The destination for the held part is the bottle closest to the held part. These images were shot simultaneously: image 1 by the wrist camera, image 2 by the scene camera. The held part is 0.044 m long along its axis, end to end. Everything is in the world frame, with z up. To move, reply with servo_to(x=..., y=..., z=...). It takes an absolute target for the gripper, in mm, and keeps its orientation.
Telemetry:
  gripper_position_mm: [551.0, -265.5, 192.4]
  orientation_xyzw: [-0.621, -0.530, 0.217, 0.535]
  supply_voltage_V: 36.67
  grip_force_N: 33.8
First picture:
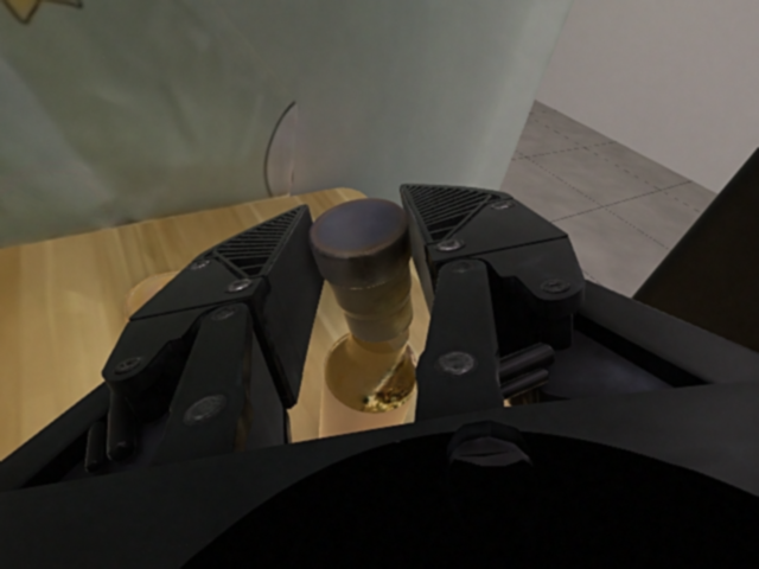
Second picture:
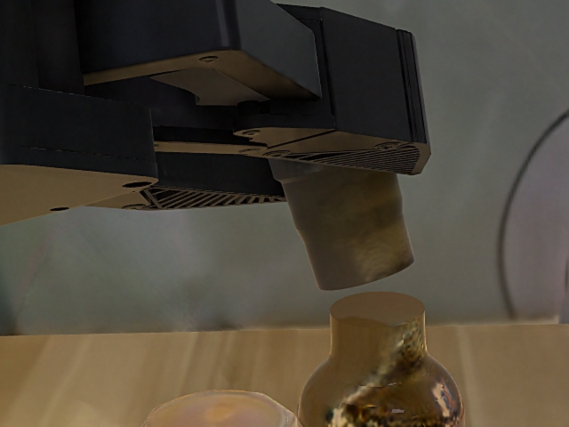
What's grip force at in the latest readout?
33.8 N

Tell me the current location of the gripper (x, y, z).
[551.0, -265.5, 192.4]

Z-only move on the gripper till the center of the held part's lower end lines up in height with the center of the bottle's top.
servo_to(x=551.0, y=-265.5, z=182.1)
